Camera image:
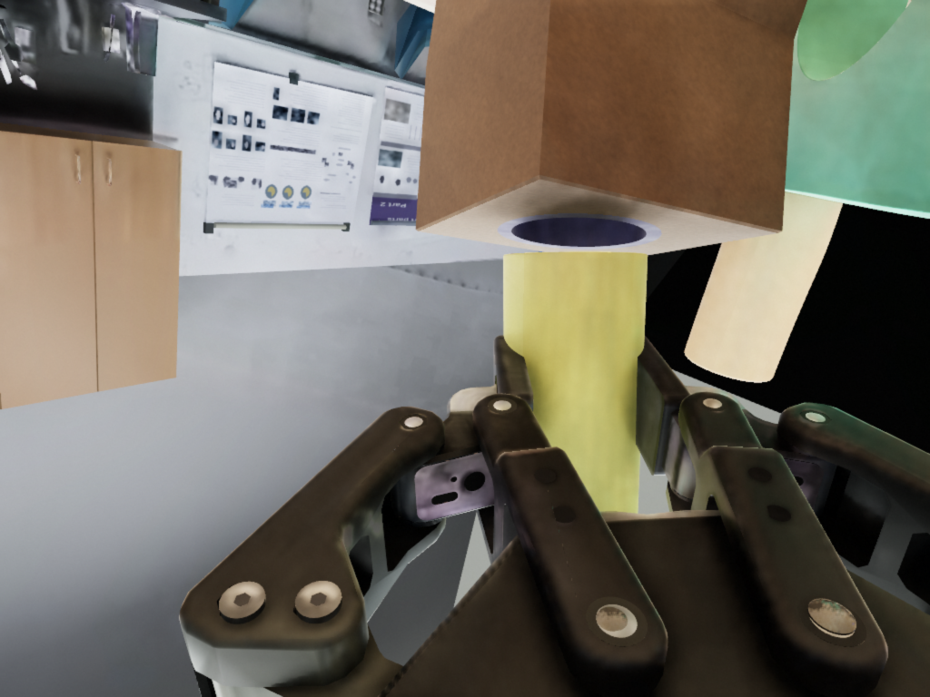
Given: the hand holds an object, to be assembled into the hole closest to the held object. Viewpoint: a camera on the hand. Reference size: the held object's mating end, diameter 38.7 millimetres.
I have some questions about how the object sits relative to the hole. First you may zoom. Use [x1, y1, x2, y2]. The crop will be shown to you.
[340, 50, 860, 570]
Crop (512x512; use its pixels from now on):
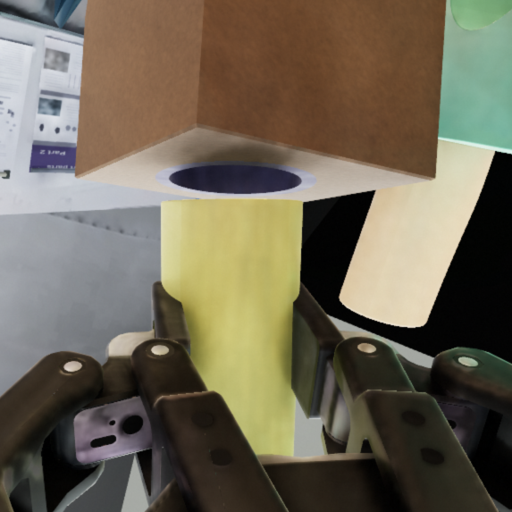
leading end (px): [229, 201]
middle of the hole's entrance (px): [234, 181]
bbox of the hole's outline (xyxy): [169, 164, 301, 193]
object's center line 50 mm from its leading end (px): [225, 379]
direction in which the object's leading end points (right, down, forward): [0.00, -0.99, -0.12]
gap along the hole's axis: 10.7 mm
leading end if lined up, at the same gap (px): [232, 215]
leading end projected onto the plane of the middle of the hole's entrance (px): [232, 162]
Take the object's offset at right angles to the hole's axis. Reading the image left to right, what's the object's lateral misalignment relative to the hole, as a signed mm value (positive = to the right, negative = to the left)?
-0.8 mm
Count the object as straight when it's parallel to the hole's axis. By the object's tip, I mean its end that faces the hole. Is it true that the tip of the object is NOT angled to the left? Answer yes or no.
no
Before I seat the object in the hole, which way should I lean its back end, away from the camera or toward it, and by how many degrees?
Toward the camera, by 8.0 degrees.
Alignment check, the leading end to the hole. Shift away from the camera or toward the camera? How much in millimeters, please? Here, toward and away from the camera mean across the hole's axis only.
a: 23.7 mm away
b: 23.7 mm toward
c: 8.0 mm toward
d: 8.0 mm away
a
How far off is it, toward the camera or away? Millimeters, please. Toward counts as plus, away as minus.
+23.7 mm
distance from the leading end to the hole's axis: 23.7 mm
